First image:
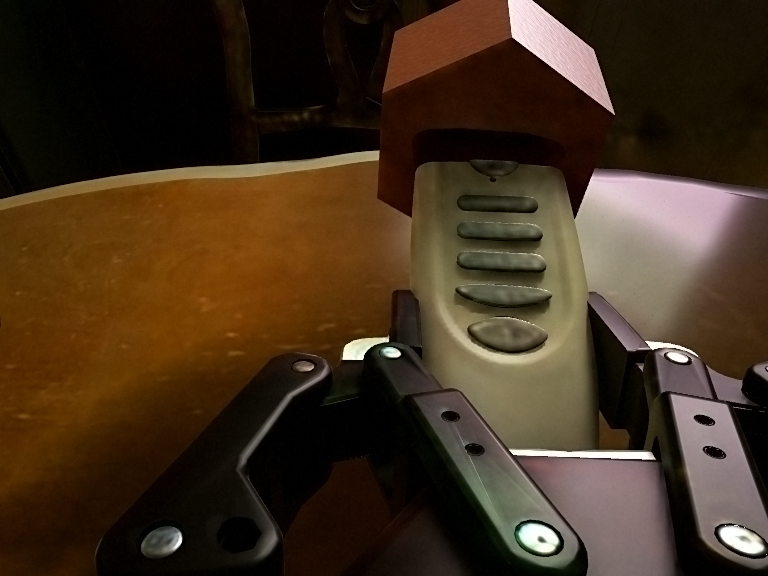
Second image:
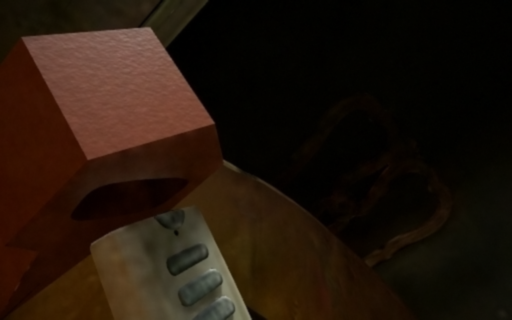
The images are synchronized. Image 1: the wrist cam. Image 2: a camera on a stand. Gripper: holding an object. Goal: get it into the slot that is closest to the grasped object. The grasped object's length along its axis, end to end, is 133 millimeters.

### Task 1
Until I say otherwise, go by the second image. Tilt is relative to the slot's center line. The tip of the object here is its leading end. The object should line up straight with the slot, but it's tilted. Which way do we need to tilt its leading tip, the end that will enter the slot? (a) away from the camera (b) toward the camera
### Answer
a

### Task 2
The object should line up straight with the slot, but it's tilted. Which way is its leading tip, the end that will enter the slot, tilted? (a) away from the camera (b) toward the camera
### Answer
b

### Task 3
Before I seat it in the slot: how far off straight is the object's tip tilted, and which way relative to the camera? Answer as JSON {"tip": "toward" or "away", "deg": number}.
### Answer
{"tip": "toward", "deg": 10.5}

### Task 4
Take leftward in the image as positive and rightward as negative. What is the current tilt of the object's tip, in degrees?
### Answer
-6.4°
